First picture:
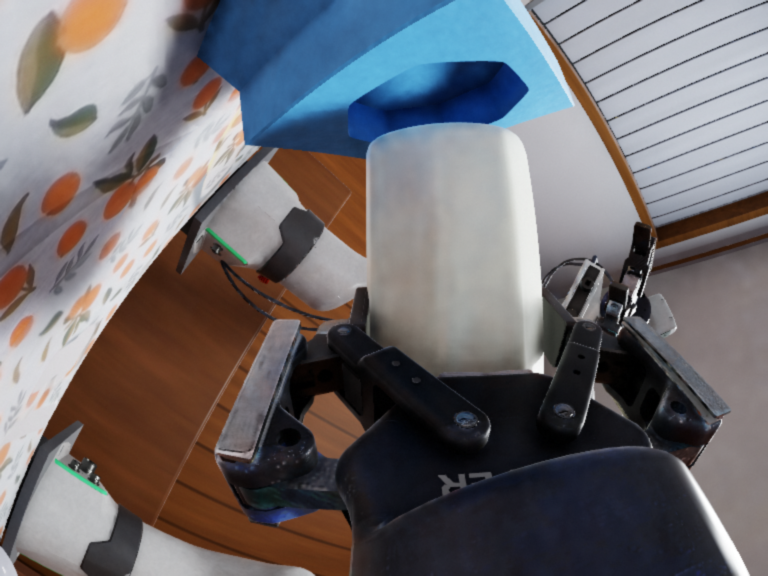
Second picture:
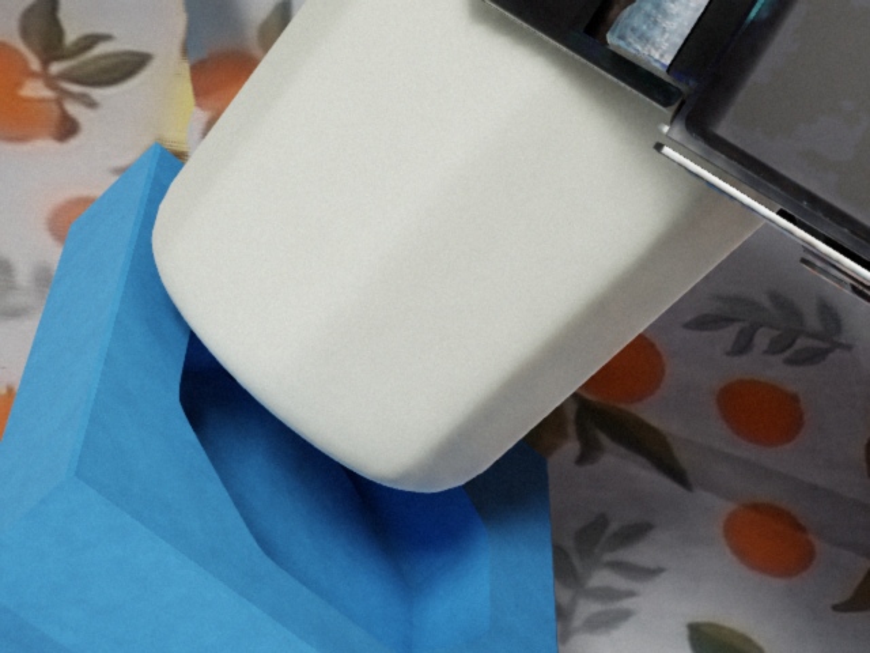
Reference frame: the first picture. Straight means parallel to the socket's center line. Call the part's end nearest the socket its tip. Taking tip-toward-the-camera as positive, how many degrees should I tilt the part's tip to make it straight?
-7 degrees
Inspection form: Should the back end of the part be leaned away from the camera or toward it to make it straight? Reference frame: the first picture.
The back end should be leaned 7° toward the camera.
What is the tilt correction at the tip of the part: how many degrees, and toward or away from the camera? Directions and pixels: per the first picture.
7° away from the camera
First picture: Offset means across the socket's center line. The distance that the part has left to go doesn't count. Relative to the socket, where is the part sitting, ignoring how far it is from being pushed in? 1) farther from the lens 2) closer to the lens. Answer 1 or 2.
1
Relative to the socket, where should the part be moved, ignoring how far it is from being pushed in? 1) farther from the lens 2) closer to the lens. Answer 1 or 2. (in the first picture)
2
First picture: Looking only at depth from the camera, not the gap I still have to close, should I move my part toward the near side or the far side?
Toward the near side.
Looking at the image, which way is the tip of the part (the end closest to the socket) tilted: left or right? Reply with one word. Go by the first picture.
right
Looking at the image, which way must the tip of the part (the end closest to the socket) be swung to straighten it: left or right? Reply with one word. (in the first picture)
left
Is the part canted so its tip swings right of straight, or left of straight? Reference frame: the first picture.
Right
